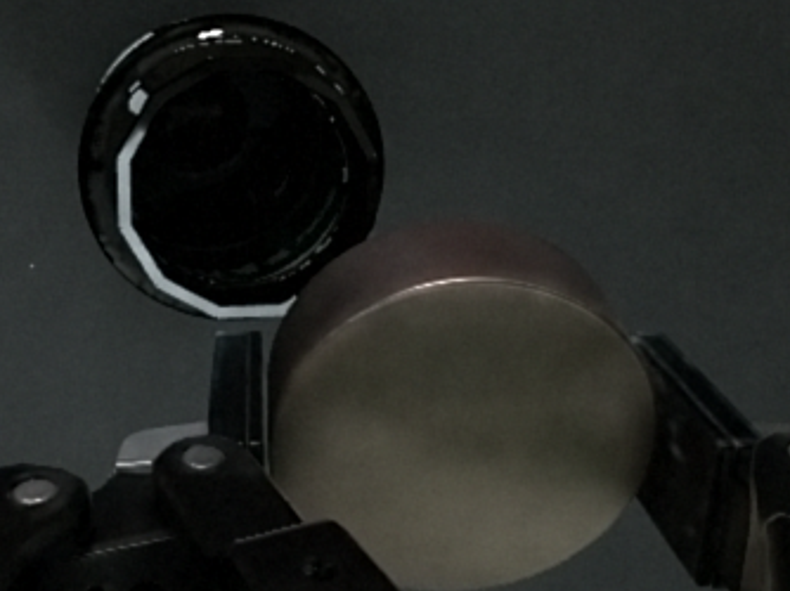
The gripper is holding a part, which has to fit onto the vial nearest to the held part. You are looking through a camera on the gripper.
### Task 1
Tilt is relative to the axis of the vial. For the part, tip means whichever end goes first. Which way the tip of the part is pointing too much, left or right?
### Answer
It points too much to the right.
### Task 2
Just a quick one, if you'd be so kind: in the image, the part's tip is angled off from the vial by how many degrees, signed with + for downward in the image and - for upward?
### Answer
-16°
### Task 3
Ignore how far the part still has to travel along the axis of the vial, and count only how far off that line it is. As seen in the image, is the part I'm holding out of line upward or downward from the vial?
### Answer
downward
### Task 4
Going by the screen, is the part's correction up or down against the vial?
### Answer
The correction is up on the screen.
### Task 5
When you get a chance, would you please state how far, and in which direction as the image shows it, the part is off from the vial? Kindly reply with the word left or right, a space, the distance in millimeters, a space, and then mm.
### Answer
right 26 mm
